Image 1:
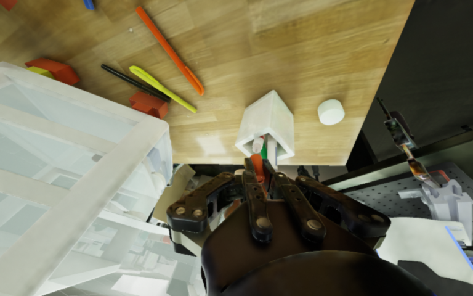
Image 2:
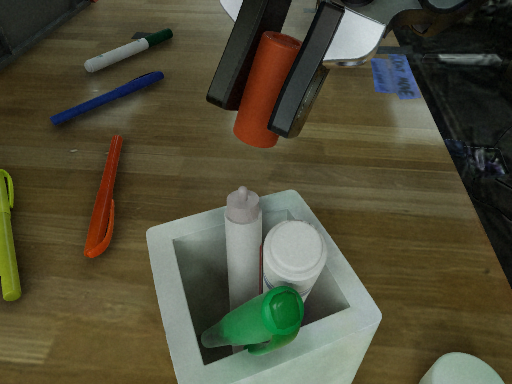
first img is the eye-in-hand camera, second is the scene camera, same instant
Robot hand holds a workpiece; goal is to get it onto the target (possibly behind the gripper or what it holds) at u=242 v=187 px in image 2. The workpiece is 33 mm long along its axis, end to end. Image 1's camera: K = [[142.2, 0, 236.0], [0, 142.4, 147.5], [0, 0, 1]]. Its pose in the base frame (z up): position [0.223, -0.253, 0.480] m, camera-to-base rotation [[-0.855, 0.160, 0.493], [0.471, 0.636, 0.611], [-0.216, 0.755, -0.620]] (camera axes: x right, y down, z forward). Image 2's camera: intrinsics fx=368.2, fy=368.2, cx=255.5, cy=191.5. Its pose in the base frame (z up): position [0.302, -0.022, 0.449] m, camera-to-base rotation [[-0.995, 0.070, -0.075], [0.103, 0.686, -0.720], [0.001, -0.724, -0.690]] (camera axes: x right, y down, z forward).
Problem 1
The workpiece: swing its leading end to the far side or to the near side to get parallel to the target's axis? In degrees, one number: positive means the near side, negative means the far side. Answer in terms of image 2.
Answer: -7
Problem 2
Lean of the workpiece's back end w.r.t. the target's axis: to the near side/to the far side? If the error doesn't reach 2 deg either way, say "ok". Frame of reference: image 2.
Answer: far side
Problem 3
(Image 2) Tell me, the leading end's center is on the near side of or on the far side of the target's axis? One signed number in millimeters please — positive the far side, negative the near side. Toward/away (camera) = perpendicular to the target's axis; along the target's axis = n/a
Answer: +8.1
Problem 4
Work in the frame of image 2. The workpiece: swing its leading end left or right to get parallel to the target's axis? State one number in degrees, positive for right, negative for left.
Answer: +17
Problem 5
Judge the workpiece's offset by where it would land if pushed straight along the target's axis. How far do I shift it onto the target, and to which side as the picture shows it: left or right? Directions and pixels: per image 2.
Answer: 4.6 mm to the left
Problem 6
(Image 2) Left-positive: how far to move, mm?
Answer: 4.6 mm
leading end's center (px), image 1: [255, 158]
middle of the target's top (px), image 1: [255, 152]
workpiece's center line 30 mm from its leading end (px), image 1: [258, 177]
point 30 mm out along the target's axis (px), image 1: [252, 171]
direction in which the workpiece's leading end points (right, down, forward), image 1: [-0.01, -0.61, 0.79]
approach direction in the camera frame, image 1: [0.22, -0.75, 0.62]
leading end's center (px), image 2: [254, 135]
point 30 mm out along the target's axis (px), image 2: [240, 115]
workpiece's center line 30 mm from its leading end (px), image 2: [283, 49]
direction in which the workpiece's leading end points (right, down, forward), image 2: [-0.29, 0.77, 0.57]
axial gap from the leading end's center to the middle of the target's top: 16.8 mm
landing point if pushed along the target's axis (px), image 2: [254, 172]
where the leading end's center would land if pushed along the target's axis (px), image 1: [257, 148]
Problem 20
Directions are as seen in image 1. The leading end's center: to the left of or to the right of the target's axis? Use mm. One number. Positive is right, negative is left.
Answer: +0.9
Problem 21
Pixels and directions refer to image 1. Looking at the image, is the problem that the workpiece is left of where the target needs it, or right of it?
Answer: It's right of it.
